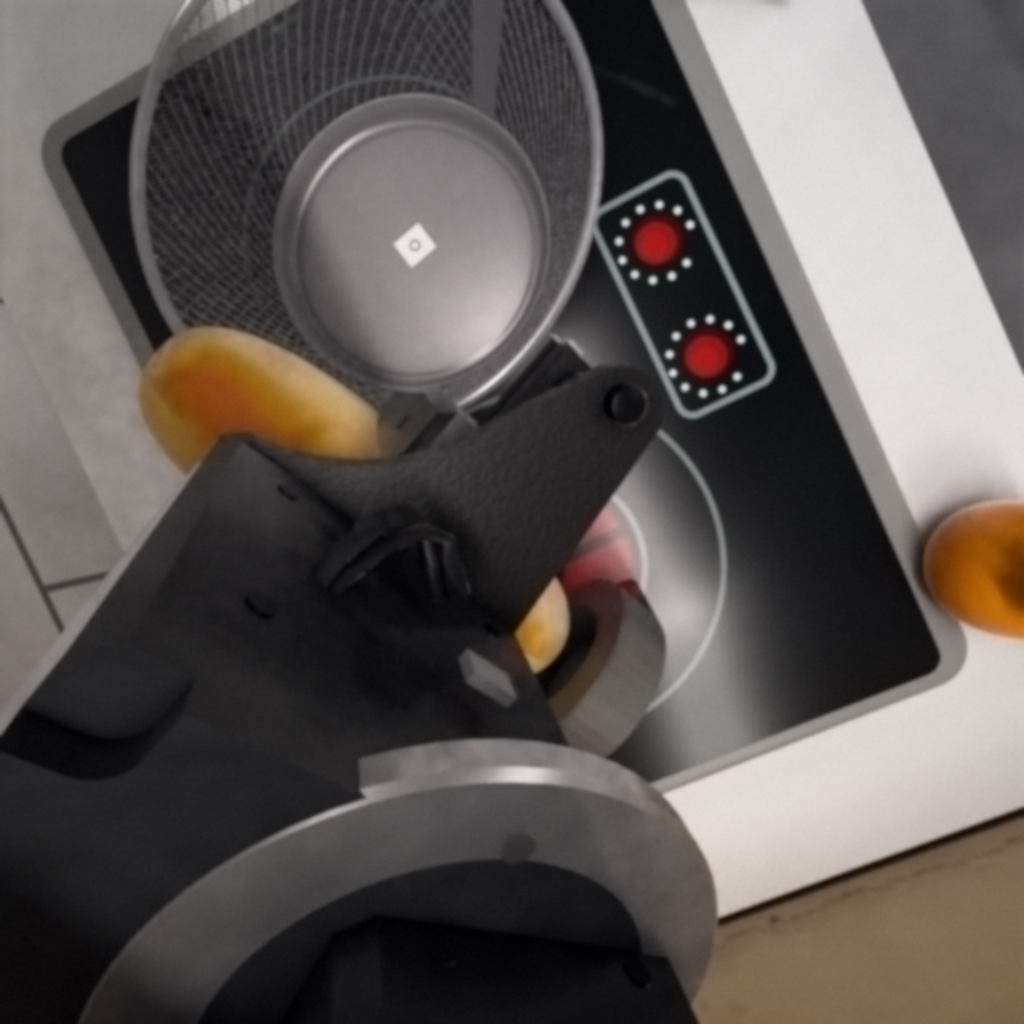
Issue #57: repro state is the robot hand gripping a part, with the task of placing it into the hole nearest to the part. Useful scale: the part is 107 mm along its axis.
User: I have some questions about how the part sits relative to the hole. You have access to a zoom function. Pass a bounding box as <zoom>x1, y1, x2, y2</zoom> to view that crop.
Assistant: <zoom>160, 260, 750, 850</zoom>
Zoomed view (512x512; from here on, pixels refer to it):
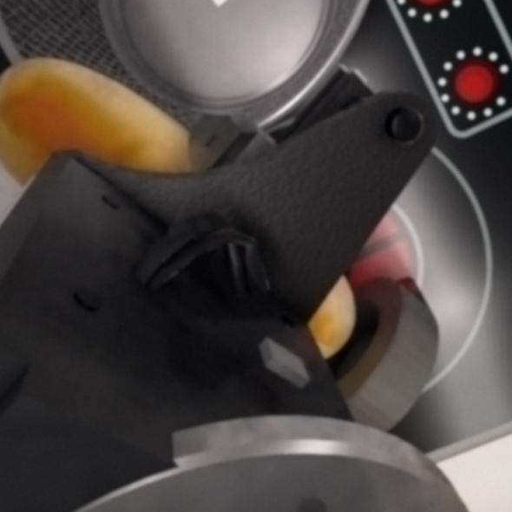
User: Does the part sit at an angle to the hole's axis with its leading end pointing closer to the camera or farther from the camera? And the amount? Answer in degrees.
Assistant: 1° farther
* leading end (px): (339, 338)
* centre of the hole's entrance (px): (342, 342)
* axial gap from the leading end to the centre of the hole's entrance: 1.4 mm
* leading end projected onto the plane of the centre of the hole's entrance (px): (343, 341)
